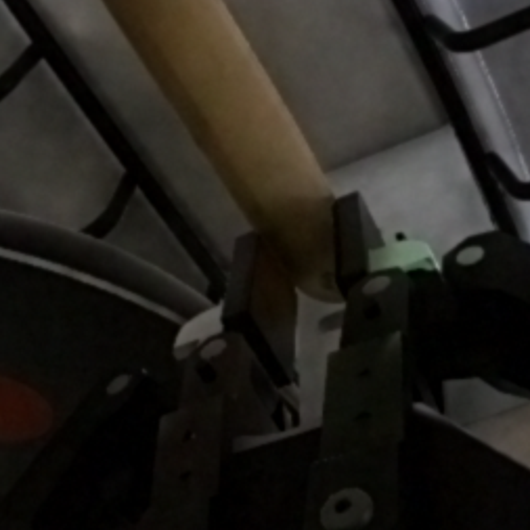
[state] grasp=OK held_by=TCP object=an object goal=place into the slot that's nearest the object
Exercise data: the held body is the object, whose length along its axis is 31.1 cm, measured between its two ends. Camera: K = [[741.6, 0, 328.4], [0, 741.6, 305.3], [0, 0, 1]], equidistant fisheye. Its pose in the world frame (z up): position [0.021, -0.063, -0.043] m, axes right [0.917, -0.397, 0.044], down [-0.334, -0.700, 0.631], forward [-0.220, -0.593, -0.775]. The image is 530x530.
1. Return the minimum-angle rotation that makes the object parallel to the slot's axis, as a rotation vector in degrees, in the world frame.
[-11, 0, 0]
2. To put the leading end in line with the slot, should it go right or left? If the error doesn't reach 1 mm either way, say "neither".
neither
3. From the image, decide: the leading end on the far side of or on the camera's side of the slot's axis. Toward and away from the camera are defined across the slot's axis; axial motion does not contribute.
far side
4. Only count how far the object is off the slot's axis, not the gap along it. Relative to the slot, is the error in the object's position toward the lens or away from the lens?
Away from the lens
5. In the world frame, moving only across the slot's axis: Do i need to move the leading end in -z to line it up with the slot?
no
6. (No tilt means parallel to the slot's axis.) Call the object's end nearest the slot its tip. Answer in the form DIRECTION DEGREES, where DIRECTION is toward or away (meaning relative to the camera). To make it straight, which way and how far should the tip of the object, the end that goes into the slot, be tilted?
toward 10.5
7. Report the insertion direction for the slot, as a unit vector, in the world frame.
[0.00, -1.00, 0.00]
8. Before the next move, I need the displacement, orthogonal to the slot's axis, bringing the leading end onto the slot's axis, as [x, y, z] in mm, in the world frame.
[0.8, 0.0, 1.6]
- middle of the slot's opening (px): [355, 313]
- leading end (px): [343, 294]
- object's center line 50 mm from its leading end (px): [257, 158]
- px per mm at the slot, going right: 3.8
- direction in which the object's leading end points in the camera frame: [0.38, 0.57, 0.73]
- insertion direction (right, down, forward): [0.40, 0.70, 0.59]
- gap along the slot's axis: 6 mm
